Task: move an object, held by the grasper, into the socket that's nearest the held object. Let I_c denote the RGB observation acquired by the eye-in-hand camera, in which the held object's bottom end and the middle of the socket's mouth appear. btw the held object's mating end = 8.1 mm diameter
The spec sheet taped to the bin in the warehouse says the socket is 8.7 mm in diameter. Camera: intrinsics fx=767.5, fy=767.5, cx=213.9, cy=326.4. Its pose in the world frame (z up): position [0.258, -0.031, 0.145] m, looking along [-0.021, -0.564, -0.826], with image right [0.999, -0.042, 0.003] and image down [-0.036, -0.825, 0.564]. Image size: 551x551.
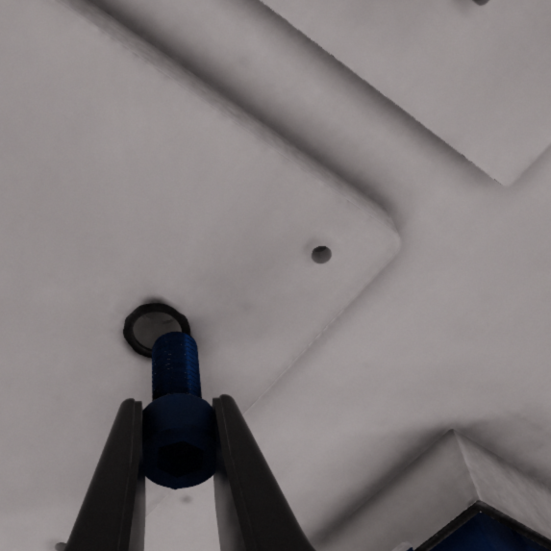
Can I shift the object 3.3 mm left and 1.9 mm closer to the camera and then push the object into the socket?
Not yet. Tilt the object's back end 4° left, pivoting on its leading end. Then make that move, and slide it straight in.

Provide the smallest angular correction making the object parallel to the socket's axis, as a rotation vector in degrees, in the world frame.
[0, -4, 0]

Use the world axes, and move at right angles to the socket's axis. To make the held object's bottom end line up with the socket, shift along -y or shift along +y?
+y

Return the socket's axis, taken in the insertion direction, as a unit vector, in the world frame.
[0.00, 0.00, -1.00]
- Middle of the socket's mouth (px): (157, 332)
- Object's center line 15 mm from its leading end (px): (177, 402)
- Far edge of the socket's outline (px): (155, 352)
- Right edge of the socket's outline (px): (181, 334)
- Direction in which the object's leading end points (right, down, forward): [-0.07, -0.56, 0.82]
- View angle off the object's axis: 36°
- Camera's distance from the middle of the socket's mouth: 13.8 cm
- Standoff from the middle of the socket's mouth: 1.8 mm
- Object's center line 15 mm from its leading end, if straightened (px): (171, 402)
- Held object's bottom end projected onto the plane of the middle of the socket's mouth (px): (175, 342)
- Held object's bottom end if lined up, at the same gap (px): (156, 338)
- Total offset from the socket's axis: 3.8 mm
